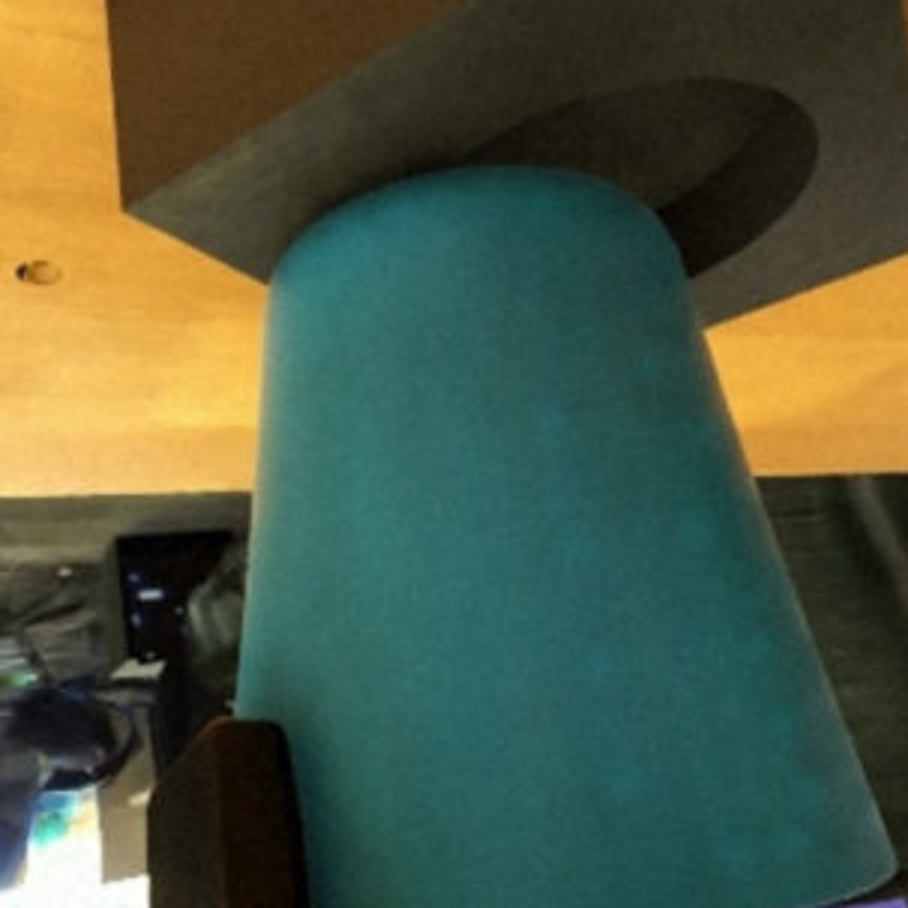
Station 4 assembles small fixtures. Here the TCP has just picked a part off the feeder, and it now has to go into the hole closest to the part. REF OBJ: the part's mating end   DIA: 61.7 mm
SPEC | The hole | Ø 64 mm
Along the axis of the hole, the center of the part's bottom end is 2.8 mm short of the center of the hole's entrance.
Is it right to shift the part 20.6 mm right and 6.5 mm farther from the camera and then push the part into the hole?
Not yet. Tilt the part's tail end 5° right, pivoting on its leading end. Then make that move, and push it straight in.
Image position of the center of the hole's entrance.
[597, 225]
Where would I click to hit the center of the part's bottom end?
[462, 259]
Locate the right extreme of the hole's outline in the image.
[816, 161]
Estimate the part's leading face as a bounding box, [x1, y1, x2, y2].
[282, 156, 647, 332]
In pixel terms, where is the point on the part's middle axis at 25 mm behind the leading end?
[482, 417]
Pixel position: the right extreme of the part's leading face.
[647, 221]
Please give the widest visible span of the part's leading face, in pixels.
368
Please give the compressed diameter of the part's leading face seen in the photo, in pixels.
169
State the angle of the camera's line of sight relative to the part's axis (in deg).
63
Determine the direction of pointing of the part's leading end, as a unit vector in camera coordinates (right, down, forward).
[-0.08, -0.94, 0.33]
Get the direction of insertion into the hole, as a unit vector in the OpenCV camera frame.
[-0.16, -0.92, 0.37]
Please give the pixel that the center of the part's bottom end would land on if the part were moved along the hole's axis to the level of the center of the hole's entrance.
[458, 244]
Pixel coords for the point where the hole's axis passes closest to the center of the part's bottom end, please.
[601, 240]
